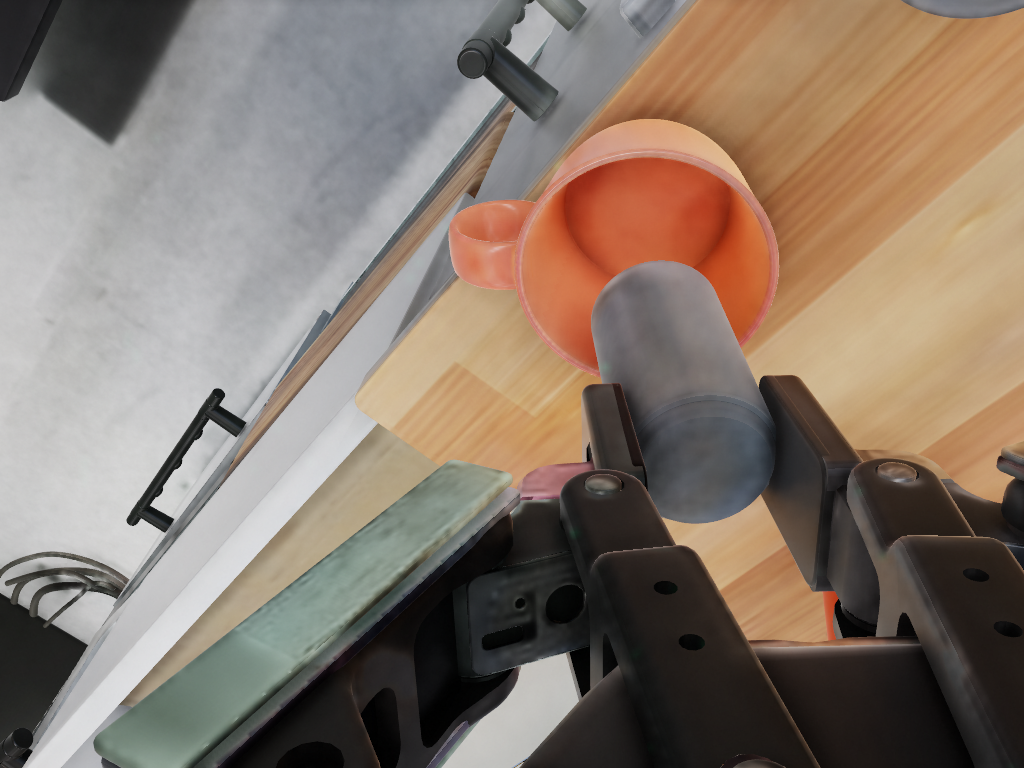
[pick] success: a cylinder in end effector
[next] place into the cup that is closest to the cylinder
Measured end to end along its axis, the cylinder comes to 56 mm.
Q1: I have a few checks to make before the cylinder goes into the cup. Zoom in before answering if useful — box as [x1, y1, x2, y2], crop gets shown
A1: [340, 60, 890, 610]
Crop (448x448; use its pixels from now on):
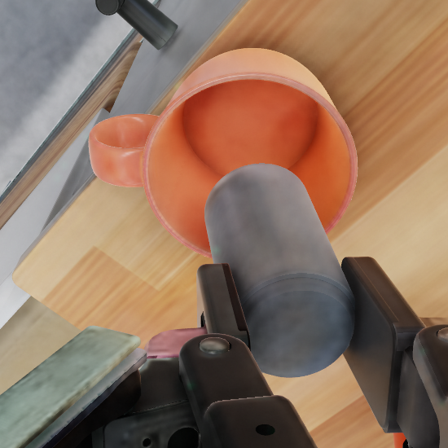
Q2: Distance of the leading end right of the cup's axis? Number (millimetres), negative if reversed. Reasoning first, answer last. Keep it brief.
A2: Leading end at [256, 210], cup at [247, 176]
Gap along the axis ≈ 7.4 mm
Pushed straight in, it lands at [256, 196]
Its miss has a component of 9.9 px right
Scale that way ≈ 3.68 px/mm
Offset = 9.9 / 3.68 = 2.7 mm
Final answer: 2.7
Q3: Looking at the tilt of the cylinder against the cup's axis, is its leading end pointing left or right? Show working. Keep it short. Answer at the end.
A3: Leading end at [256, 210]
50 mm back along its center line: [291, 321]
If it were straight, that would be at [254, 325]
The difference has a component of 37.5 px right
At about 4.75 px/mm, that's 37.5 / 4.75 = 7.9 mm
Its rear end leans asin(7.9 / 50) = 9° that way, so its leading end points left
Final answer: left
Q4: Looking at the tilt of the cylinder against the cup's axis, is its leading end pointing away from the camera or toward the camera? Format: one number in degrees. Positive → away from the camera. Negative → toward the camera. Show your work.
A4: Leading end at [256, 210]
50 mm back along its center line: [291, 321]
If it were straight, that would be at [254, 325]
The difference has a component of 3.2 px toward the camera
At about 3.7 px/mm, that's 3.2 / 3.7 = 0.9 mm
Its rear end leans asin(0.9 / 50) = 1° that way, so its leading end points away from the camera
Final answer: 1
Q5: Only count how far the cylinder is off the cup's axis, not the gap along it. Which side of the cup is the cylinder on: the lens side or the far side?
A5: the far side
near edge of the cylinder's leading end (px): [257, 162]
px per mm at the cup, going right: 3.7
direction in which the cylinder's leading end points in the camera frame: [-0.02, -0.53, 0.84]
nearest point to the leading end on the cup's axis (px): [246, 189]
